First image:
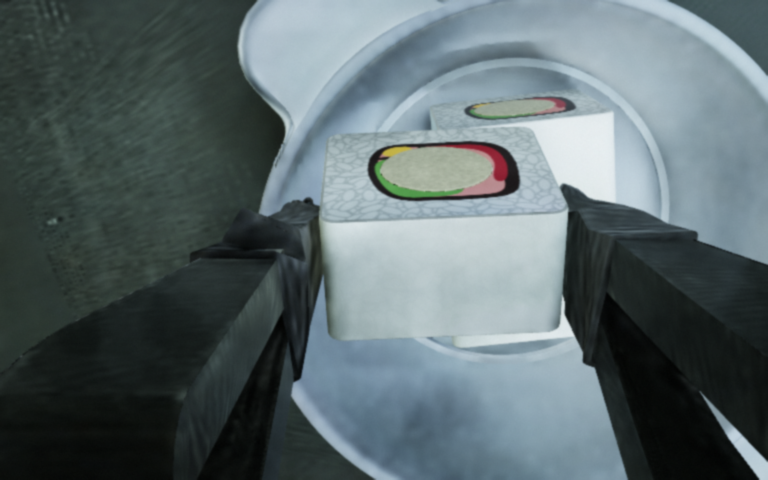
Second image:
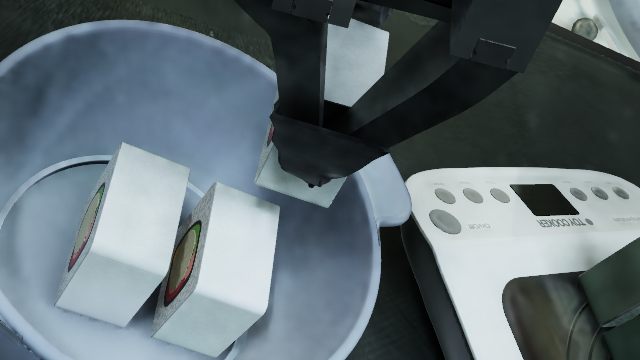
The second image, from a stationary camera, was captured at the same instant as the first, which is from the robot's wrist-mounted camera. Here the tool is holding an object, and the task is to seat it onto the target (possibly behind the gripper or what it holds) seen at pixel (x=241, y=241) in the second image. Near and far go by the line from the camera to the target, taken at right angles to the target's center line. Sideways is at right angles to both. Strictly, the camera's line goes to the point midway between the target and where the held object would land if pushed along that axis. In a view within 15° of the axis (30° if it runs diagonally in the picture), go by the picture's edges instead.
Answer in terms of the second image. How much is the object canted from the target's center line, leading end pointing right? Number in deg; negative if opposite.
9
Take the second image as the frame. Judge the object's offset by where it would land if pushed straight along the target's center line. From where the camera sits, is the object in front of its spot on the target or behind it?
behind
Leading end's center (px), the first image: (426, 193)
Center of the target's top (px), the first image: (528, 170)
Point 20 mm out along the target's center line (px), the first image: (546, 194)
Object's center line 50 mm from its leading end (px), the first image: (447, 323)
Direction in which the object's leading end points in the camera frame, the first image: [-0.02, -0.46, 0.89]
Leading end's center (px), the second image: (251, 172)
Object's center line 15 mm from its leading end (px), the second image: (266, 141)
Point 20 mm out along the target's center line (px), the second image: (273, 207)
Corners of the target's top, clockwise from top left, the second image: (216, 179), (281, 204), (269, 308), (196, 284)
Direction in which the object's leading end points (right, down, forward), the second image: [-0.33, 0.57, 0.75]
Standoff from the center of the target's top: 4 mm
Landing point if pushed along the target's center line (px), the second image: (246, 178)
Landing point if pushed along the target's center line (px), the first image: (425, 189)
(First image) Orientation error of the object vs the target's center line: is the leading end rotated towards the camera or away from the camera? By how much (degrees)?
Towards, 9 deg
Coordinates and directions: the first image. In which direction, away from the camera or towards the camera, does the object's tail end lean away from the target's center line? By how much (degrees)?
Away, 9 deg
